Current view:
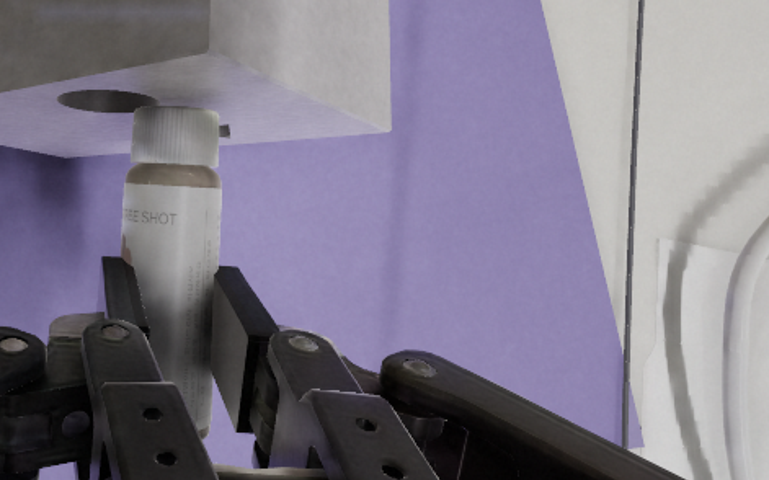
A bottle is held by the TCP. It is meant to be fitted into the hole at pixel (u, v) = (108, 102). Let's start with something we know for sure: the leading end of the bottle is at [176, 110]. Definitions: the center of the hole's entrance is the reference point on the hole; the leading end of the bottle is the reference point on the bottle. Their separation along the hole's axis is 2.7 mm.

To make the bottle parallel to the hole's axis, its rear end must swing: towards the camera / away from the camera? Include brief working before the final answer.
If it were straight, the bottle would be seen about 78° from end-on
It's seen about 84° from end-on
Its rear end leans 84 - 78 = 6° away from the camera, so its leading end points towards the camera
Answer: towards
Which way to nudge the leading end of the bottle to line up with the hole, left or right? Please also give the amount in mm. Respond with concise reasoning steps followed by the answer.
Leading end at [176, 110], hole at [108, 102]
Gap along the axis ≈ 2.7 mm
Pushed straight in, it lands at [176, 99]
Its miss has a component of 68.5 px right
Scale that way ≈ 3.95 px/mm
Offset = 68.5 / 3.95 = 17.3 mm
Answer: left, 17.3 mm
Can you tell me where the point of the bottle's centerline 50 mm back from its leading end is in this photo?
[166, 314]
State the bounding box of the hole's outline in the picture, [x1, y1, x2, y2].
[56, 89, 160, 113]
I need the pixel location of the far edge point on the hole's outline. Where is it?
[109, 113]
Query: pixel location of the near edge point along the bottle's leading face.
[178, 105]
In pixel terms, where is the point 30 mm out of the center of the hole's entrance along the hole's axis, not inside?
[102, 218]
